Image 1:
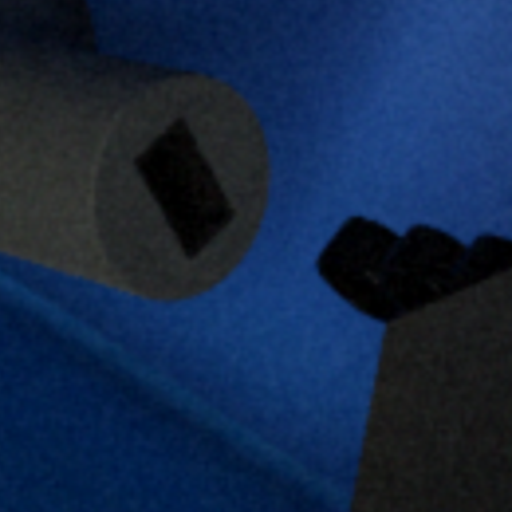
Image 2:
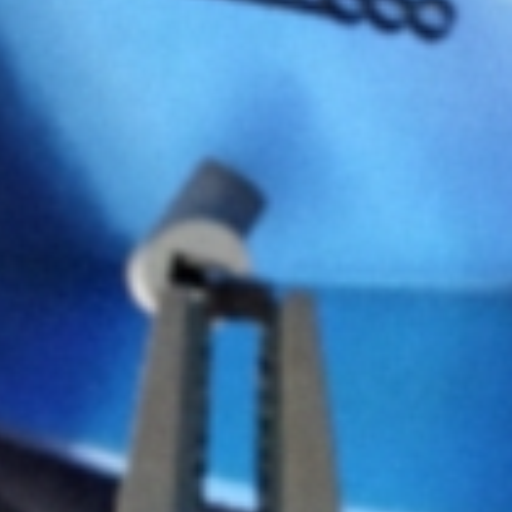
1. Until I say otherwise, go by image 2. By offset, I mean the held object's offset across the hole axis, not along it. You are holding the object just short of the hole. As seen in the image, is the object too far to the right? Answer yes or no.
Yes
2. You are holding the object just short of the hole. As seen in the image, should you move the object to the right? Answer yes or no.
No
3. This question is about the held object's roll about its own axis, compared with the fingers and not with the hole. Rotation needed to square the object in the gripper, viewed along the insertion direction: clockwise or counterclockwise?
Counterclockwise
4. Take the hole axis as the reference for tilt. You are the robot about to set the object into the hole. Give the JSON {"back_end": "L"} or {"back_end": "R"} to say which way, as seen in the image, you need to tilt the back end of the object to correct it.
{"back_end": "R"}
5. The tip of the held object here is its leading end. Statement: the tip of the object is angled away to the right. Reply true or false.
true
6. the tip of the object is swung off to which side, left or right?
right
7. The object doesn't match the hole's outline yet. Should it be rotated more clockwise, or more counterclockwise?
It should be rotated more clockwise.
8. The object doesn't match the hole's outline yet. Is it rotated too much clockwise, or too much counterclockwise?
It's rotated too much counterclockwise.
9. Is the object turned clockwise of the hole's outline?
No.
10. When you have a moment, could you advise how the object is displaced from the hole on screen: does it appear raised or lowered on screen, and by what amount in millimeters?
Lowered, 2 mm
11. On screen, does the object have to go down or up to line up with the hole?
Up
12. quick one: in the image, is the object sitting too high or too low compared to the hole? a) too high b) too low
b
